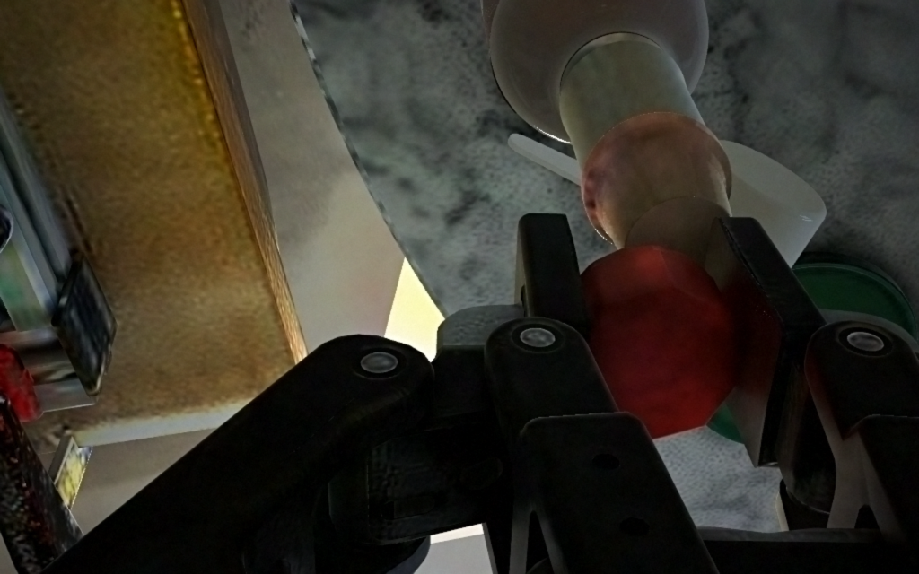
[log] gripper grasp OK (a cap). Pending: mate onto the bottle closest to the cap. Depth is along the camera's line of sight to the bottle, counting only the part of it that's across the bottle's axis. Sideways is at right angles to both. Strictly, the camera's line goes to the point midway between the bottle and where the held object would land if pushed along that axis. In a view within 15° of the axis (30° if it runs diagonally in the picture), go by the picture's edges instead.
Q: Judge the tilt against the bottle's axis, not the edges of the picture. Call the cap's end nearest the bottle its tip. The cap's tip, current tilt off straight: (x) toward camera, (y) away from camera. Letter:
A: y
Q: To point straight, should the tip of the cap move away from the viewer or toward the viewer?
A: toward
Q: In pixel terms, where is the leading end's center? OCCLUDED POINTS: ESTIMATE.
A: (639, 319)
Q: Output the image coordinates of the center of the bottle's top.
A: (680, 245)
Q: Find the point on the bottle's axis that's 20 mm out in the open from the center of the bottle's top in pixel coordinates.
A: (708, 317)
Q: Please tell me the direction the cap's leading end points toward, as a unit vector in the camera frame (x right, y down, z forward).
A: [-0.01, -0.46, 0.89]
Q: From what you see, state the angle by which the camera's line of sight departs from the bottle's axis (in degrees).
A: 34
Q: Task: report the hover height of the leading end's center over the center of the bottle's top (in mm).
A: 15
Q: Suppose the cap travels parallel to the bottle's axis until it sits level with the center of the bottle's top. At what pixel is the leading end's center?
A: (623, 265)
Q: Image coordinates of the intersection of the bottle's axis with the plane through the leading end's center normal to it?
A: (701, 298)
